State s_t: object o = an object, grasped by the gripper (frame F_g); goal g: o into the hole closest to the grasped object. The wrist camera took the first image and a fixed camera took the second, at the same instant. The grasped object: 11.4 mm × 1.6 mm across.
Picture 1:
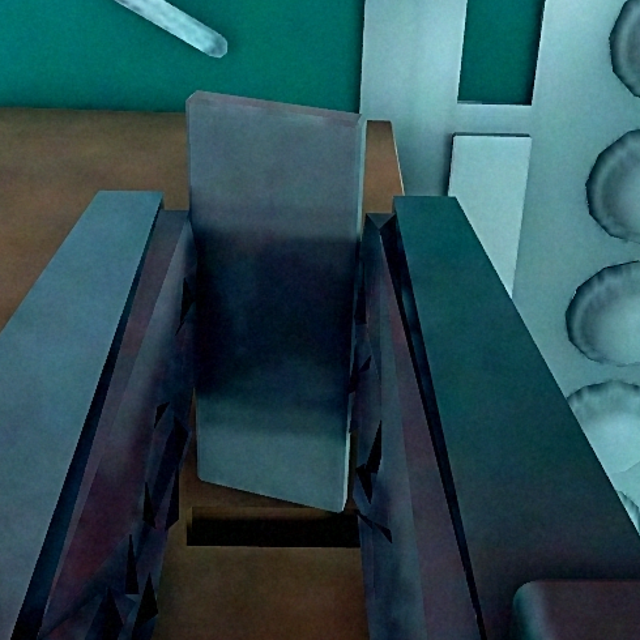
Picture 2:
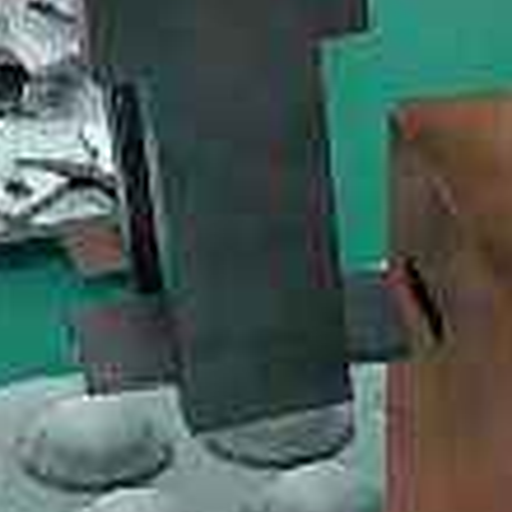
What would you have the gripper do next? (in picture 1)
Roll the object 16° counterclockwise, as seen from its tail end. Move the object 1 mm towards the camera. Then slide it straight in.
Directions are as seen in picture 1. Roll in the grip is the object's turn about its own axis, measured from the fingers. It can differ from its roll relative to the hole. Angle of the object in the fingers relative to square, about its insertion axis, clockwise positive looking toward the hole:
+17°
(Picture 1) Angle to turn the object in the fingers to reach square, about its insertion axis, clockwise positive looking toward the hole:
-17°
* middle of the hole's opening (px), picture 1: [274, 526]
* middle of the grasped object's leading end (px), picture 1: [271, 490]
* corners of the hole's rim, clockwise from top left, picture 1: [187, 506], [362, 508], [364, 547], [181, 545]
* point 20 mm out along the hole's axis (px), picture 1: [280, 308]
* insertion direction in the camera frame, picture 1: [-0.05, 0.91, 0.41]
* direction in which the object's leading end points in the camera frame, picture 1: [-0.04, 0.91, 0.42]
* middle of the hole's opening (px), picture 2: [424, 300]
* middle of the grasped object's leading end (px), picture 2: [398, 313]
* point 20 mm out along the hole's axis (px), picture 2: [223, 323]
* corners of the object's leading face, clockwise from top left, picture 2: [384, 266], [414, 348], [412, 360], [383, 278]
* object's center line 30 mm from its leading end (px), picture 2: [97, 347]
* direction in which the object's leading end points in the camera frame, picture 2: [0.98, -0.11, 0.18]
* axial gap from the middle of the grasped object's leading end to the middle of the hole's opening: 3 mm
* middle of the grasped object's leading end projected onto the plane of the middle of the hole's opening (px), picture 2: [425, 310]
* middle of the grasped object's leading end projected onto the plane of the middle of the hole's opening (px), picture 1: [270, 516]
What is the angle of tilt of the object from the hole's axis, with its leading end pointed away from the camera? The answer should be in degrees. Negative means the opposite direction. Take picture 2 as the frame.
1
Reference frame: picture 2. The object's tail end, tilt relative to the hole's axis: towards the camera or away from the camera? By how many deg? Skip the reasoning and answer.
towards, 1°
